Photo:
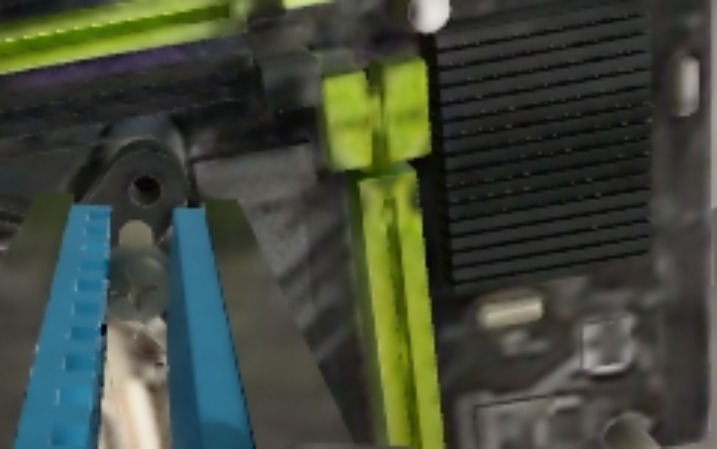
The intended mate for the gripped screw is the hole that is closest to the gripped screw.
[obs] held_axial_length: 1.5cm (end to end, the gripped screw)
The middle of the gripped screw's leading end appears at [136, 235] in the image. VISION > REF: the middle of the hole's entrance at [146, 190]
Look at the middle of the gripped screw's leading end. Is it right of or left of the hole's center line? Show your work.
Leading end at [136, 235], hole at [146, 190]
Gap along the axis ≈ 18.8 mm
Pushed straight in, it lands at [138, 194]
Its miss has a component of 7.2 px left
Scale that way ≈ 7.16 px/mm
Offset = 7.2 / 7.16 = 1.0 mm
Answer: Left
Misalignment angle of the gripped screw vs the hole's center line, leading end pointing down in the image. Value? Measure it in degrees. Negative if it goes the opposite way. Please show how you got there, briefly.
Leading end at [136, 235]
10 mm back along its center line: [135, 269]
If it were straight, that would be at [134, 263]
The difference has a component of 6.4 px down in the image
At about 8.78 px/mm, that's 6.4 / 8.78 = 0.7 mm
Its back end leans asin(0.7 / 10) = 4° that way, so its leading end points up in the image
Answer: -4
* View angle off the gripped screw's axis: 22°
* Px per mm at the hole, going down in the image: 6.9
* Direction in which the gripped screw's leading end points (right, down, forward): [-0.01, -0.37, 0.93]
